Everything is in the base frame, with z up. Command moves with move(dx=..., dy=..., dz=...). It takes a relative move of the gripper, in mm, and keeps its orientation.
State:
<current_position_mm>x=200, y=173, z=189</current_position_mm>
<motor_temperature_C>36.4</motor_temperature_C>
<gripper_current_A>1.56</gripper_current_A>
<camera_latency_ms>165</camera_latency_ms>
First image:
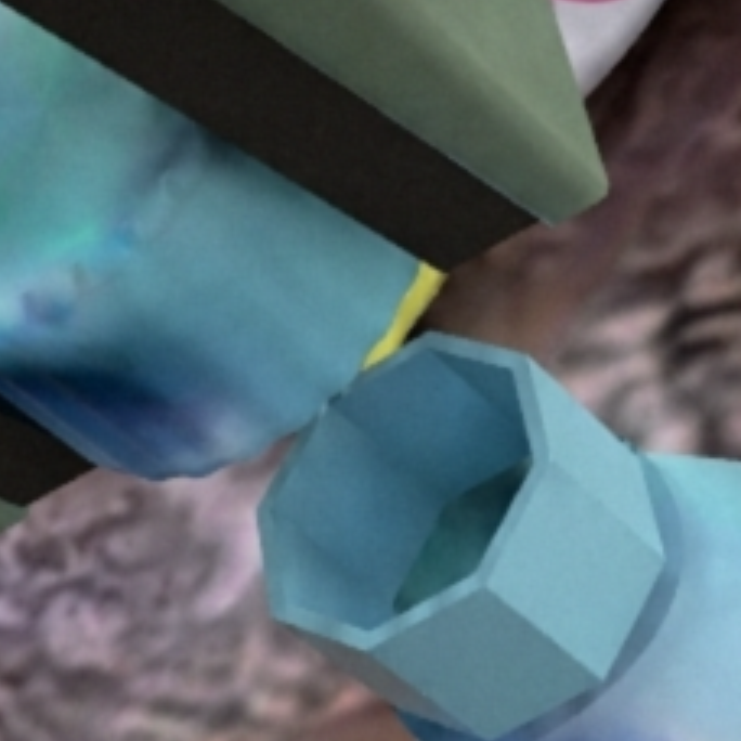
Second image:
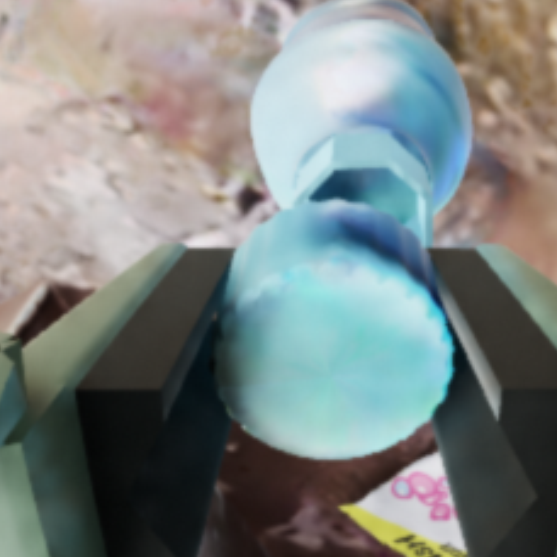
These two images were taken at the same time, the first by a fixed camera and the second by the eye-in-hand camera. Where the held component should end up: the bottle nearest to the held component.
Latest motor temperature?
36.4 C

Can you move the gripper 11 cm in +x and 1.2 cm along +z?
move(dx=110, dy=0, dz=12)

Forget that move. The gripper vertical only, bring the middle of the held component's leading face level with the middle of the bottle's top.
move(dx=0, dy=0, dz=-25)
